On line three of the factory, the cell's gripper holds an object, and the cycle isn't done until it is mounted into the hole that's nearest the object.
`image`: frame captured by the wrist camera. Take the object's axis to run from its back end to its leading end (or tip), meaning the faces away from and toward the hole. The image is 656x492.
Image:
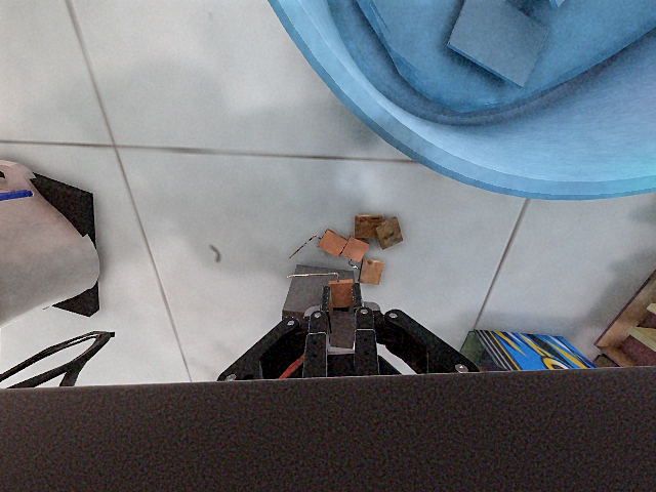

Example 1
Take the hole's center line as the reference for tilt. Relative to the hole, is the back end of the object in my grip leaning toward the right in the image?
No
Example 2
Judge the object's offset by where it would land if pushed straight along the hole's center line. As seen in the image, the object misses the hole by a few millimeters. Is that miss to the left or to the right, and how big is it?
To the right, 6.1 mm
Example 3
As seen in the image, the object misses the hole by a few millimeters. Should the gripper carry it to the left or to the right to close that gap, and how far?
To the left, 6.1 mm
